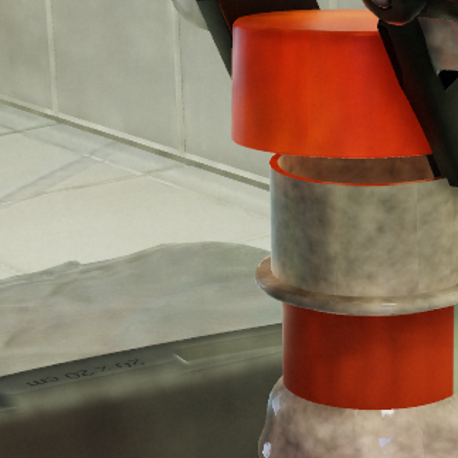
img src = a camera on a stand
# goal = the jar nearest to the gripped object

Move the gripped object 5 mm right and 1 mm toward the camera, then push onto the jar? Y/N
No. Swing the gripped object's tail end 3 degrees left and 5 degrees toward the camera, pivoting on its leading end. Then make that move, and slide it straight on.

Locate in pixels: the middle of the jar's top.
(372, 158)

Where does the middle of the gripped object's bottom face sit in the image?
(348, 140)

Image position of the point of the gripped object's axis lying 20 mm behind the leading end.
(350, 32)

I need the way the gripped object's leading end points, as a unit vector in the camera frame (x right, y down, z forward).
[0.01, 0.97, 0.23]

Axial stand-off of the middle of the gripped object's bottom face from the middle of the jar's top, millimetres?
3 mm

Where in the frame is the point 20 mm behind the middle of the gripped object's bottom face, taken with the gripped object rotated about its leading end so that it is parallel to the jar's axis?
(345, 34)

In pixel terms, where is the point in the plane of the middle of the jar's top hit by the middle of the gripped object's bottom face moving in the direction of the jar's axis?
(348, 158)
